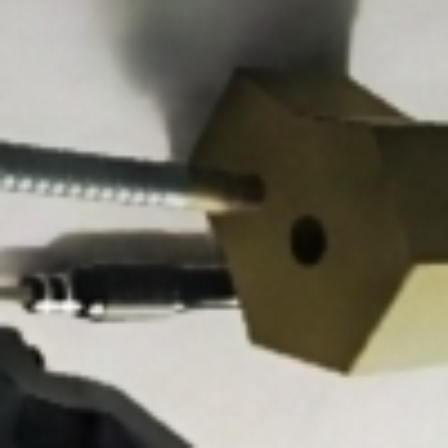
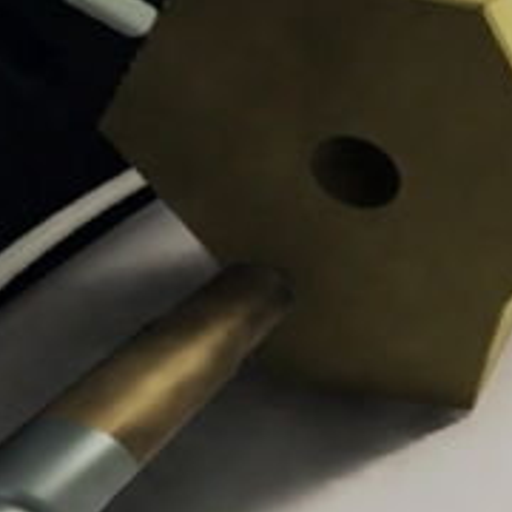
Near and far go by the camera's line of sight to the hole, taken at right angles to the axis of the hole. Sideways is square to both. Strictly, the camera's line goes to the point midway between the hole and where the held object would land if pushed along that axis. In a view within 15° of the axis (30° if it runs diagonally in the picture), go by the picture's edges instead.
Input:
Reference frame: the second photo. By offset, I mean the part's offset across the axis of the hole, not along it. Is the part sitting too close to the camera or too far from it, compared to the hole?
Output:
Too far
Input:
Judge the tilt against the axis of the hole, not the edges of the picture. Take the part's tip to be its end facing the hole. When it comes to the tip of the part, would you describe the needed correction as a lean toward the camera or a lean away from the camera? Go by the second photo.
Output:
Away
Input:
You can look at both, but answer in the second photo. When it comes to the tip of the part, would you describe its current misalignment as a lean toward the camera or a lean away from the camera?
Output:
Toward
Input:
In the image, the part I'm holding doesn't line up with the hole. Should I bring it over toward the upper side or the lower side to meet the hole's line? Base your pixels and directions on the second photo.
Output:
upper
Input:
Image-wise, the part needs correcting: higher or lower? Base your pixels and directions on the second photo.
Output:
Higher
